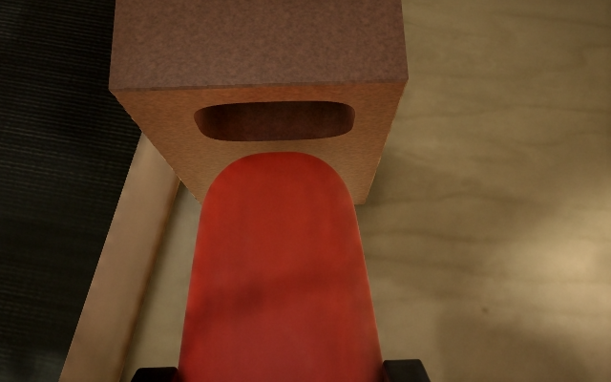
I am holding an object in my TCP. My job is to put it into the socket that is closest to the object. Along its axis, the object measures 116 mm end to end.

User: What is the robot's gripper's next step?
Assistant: Tilt the object's tail end 13 degrees away from the viewer, pivoting on its leading end. Move the object 9.5 mm toward the viewer. Then push it straight in.
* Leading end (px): [277, 163]
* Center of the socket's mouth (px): [275, 122]
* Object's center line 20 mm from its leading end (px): [279, 240]
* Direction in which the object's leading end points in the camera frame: [-0.04, -0.87, 0.49]
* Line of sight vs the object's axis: 58 degrees
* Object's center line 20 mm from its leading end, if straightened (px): [279, 246]
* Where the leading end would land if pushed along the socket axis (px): [277, 138]
